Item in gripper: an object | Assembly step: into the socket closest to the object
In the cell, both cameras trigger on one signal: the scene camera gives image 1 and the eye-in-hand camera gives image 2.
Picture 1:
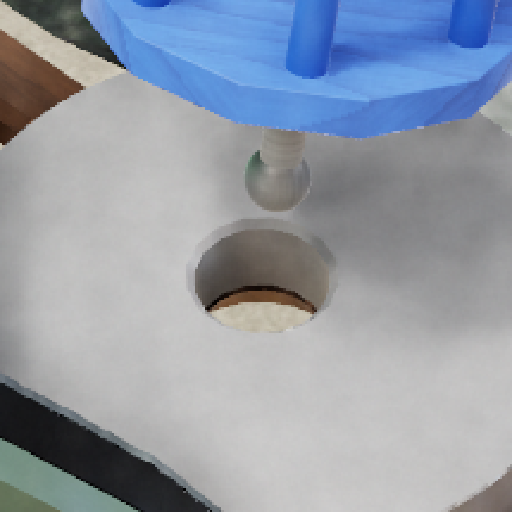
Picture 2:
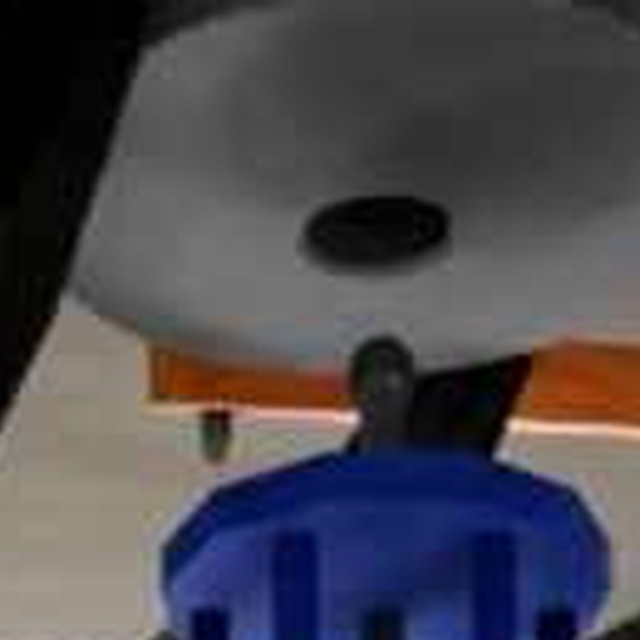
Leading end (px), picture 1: [272, 205]
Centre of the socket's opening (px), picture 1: [261, 275]
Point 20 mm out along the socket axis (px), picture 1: [263, 163]
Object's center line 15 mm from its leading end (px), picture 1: [290, 100]
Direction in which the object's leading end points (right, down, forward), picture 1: [-0.09, 0.78, 0.62]
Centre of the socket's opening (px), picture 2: [377, 239]
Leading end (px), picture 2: [381, 342]
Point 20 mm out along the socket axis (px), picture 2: [377, 428]
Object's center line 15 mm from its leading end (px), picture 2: [381, 470]
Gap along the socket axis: 11.4 mm
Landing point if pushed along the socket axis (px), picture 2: [381, 231]
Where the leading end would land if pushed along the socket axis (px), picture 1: [271, 268]
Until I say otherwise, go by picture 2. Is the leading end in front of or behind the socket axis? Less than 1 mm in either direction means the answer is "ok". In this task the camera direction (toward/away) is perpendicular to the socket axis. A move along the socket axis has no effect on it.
In front
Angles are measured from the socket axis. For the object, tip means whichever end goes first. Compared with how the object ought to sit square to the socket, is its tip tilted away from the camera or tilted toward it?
Away from the camera
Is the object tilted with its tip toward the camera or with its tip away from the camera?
It's tilted 14° with its tip away from the camera.
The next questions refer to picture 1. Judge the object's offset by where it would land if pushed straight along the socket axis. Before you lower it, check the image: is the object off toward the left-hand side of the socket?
No
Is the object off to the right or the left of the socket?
It's off to the right.
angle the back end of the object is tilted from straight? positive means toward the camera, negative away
-12°
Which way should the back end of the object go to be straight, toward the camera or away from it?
Toward the camera, by 12°.
